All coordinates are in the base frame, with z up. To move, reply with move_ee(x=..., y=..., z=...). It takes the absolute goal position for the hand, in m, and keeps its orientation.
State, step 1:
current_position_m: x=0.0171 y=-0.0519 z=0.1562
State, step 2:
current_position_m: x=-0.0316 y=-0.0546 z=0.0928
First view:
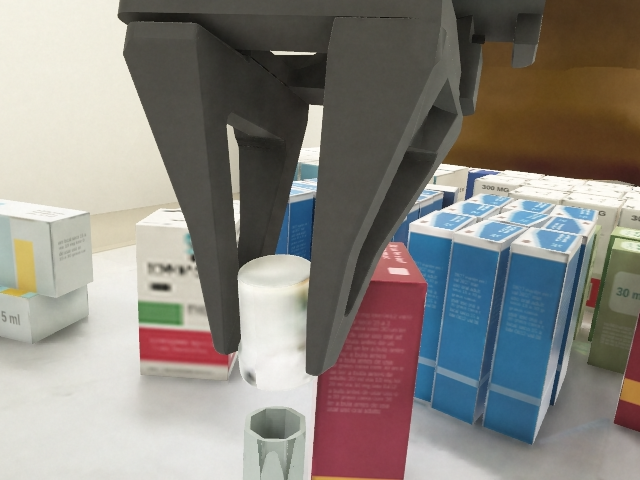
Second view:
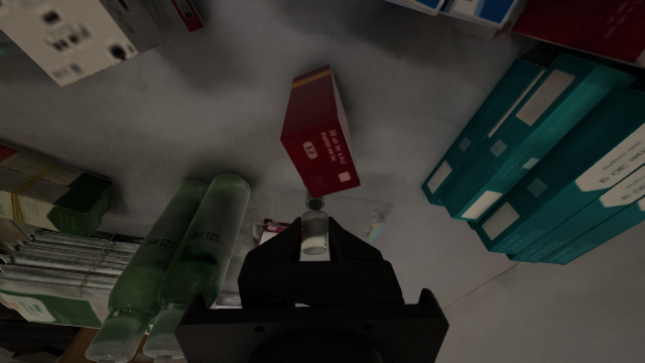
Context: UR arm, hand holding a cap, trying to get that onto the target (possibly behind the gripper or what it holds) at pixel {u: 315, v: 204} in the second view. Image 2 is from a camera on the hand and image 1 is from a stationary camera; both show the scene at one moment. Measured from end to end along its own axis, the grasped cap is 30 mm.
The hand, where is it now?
x=-0.0316 y=-0.0546 z=0.0928
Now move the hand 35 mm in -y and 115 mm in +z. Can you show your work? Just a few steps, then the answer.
Now at x=-0.0316 y=-0.0546 z=0.0928
Move by x=0.0000 y=-0.0350 z=0.1150
x: -0.0316 + 0.0000 = -0.0316
y: -0.0546 - 0.0350 = -0.0896
z: 0.0928 + 0.1150 = 0.2078
Final answer: move_ee(x=-0.0316, y=-0.0896, z=0.2078)
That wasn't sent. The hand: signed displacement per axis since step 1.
x=-0.0487 y=-0.0027 z=-0.0634
